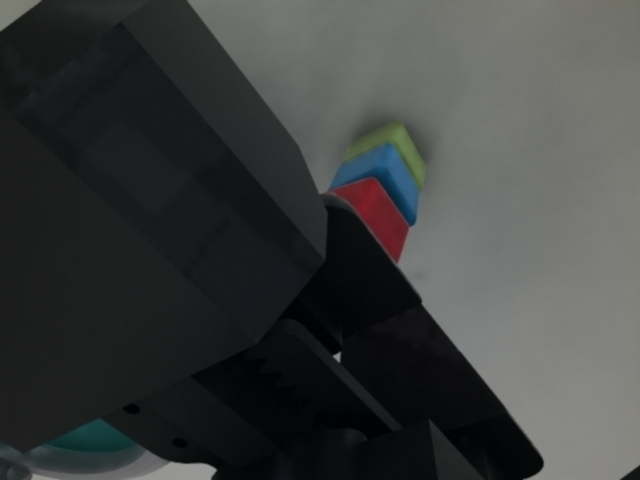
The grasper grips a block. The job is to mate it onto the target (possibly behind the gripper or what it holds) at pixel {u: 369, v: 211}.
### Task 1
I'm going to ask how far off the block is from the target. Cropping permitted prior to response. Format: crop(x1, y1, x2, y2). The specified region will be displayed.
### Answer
crop(230, 100, 430, 300)
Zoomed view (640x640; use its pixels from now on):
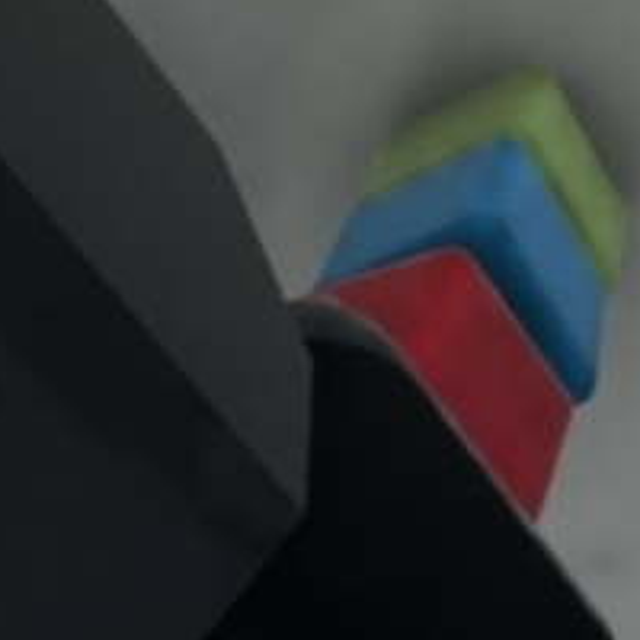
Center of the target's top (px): [446, 356]
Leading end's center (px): [425, 350]
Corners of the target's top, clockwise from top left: [299, 309], [488, 220], [596, 403], [409, 478]
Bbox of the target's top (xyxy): [299, 220, 596, 478]
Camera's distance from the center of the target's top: 18.8 cm
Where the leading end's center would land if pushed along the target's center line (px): [438, 310]
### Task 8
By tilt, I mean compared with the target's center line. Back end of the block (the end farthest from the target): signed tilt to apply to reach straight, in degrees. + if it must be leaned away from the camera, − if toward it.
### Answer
-16.2°
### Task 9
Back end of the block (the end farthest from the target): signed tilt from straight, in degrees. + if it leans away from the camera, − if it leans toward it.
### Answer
16.2°
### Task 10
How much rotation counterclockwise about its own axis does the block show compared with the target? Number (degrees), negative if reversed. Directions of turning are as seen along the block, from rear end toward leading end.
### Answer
-0.5
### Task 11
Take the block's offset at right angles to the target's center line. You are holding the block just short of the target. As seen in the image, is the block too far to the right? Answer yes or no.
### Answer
No
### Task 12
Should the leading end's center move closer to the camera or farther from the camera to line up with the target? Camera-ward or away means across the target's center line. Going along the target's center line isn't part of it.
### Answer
Farther
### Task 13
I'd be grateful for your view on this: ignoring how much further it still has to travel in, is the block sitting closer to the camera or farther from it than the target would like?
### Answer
closer
